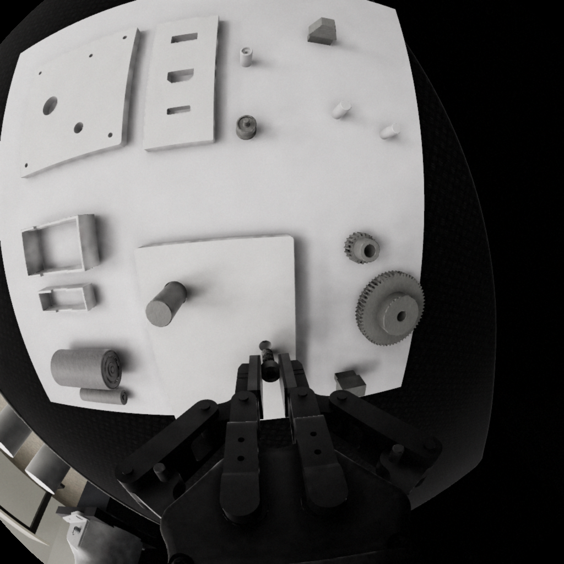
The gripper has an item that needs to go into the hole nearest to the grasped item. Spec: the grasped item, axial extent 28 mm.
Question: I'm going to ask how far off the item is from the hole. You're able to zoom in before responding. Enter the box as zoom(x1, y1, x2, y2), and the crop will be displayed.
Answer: zoom(210, 300, 310, 400)
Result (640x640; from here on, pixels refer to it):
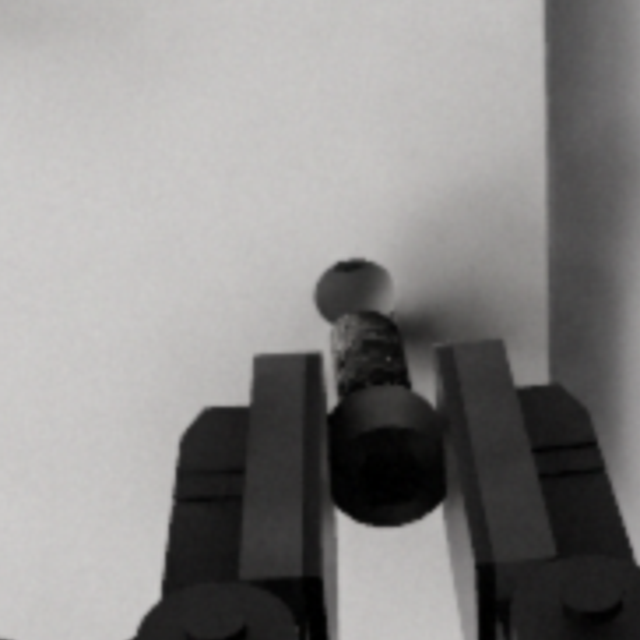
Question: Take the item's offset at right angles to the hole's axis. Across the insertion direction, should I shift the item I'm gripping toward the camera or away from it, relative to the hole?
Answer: I should shift it toward the camera.
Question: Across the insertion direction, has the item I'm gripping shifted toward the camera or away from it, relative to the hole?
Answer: It has shifted away from the camera.
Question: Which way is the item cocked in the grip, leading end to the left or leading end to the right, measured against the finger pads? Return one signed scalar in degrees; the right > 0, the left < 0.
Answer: -3
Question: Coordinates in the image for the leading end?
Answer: (365, 338)
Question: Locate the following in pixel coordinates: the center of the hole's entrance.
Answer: (355, 295)
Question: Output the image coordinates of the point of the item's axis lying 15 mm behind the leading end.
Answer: (377, 409)
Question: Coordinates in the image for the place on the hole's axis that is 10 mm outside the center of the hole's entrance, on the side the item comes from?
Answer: (363, 341)
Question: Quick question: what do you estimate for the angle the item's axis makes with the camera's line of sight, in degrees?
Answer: 30
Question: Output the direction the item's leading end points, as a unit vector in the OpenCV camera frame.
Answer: [-0.14, -0.24, 0.96]
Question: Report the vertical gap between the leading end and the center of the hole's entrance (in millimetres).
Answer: 0.4
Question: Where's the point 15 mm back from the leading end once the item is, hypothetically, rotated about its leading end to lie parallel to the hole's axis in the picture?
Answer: (377, 412)
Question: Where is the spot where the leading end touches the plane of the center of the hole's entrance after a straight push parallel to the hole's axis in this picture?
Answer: (364, 336)
